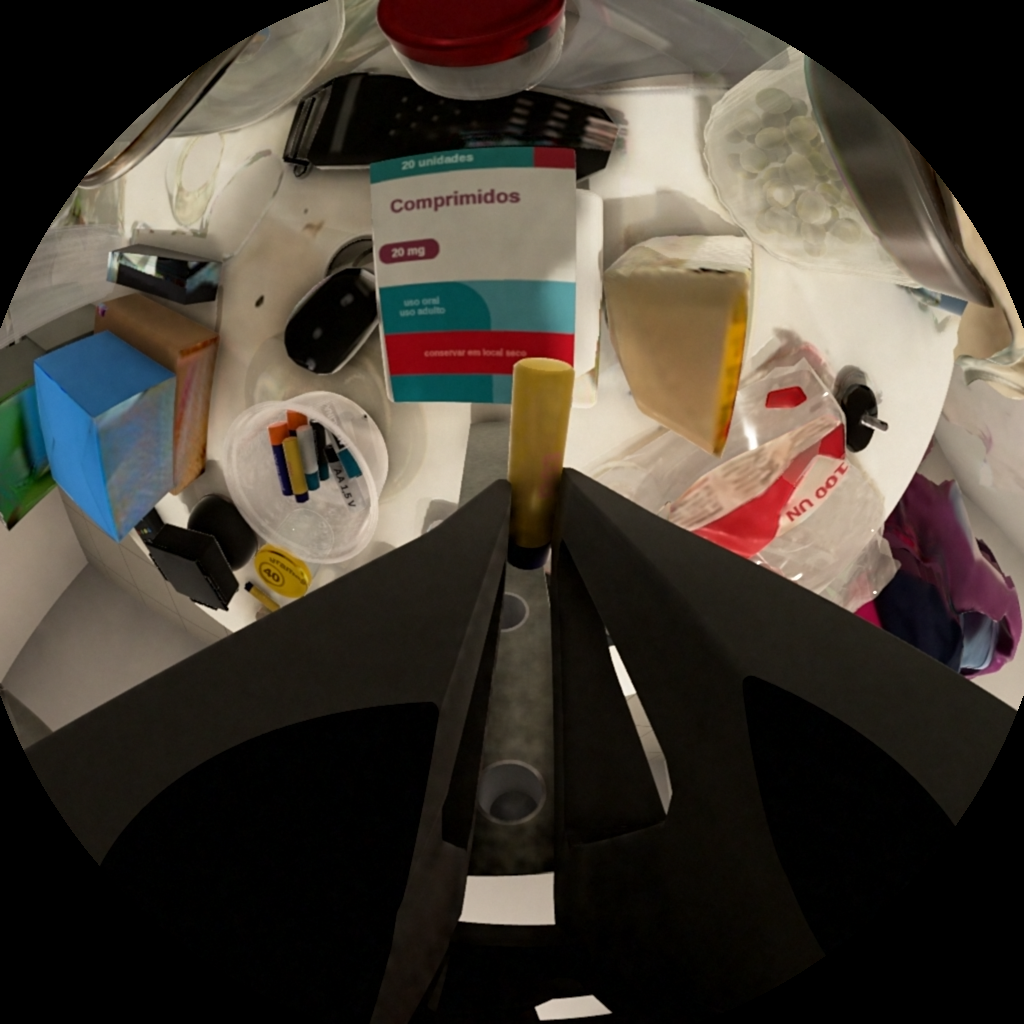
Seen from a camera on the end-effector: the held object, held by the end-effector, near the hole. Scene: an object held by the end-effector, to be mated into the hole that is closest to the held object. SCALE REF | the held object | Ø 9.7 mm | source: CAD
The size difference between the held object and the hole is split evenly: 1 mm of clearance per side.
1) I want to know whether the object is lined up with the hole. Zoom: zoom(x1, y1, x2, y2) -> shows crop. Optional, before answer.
zoom(380, 440, 650, 710)
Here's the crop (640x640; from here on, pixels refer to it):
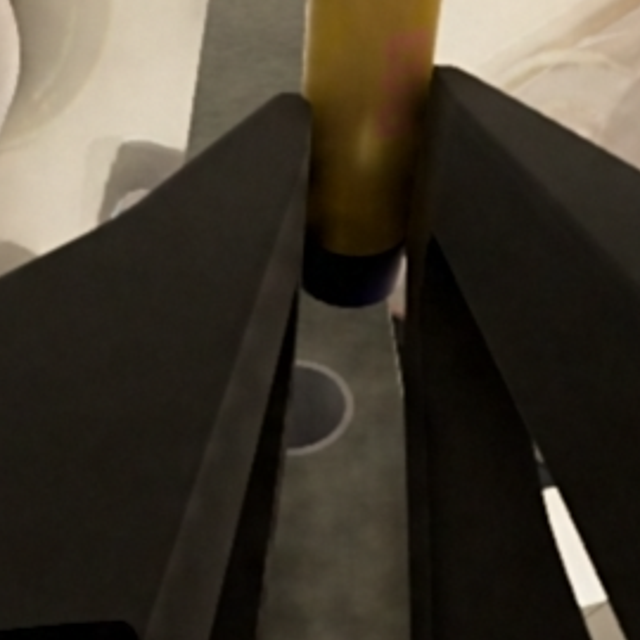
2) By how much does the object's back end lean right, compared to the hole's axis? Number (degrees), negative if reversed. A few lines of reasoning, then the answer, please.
Leading end at (345,284)
20 mm back along its center line: (365,98)
If it were straight, that would be at (340,93)
The difference has a component of 23.4 px right
At about 12.82 px/mm, that's 23.4 / 12.82 = 1.8 mm
Its back end leans asin(1.8 / 20) = 5° that way, so its leading end points left
Answer: 5
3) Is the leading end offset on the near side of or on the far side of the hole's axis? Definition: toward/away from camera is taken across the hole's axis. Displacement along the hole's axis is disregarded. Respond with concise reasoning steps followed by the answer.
Leading end at (345,284), hole at (290,405)
Gap along the axis ≈ 18.2 mm
Pushed straight in, it lands at (348,412)
Its miss has a component of 10.3 px to the near side
Scale that way ≈ 7.16 px/mm
Offset = 10.3 / 7.16 = 1.4 mm
Answer: near side
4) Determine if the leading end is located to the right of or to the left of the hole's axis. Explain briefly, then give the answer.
Leading end at (345,284), hole at (290,405)
Gap along the axis ≈ 18.2 mm
Pushed straight in, it lands at (348,412)
Its miss has a component of 57.7 px right
Scale that way ≈ 9.48 px/mm
Offset = 57.7 / 9.48 = 6.1 mm
Answer: right
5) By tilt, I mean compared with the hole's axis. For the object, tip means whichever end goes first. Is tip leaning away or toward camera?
away
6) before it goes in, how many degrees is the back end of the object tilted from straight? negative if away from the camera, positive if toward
+2°
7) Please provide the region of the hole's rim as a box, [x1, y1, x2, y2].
[234, 365, 346, 449]
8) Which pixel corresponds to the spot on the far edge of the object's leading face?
(342,252)
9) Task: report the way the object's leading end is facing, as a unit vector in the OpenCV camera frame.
[-0.05, 0.80, 0.60]
